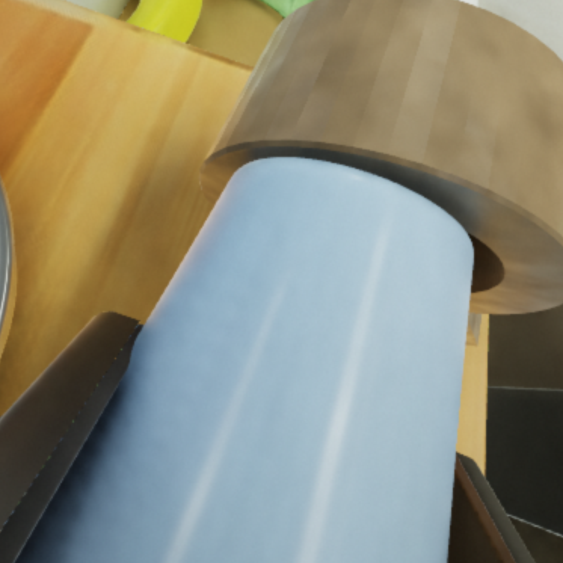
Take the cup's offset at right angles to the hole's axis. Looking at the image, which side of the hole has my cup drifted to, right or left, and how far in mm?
Left, 5.8 mm
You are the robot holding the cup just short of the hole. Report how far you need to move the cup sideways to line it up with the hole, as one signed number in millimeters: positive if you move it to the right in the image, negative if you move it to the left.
+5.8 mm
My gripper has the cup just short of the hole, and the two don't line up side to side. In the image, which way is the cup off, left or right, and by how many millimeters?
Left, 5.8 mm
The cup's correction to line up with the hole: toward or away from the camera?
Away
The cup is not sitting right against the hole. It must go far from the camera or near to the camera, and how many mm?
Far from the camera, by 13.6 mm.
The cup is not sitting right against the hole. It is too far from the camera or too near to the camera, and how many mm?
Too near to the camera, by 13.6 mm.
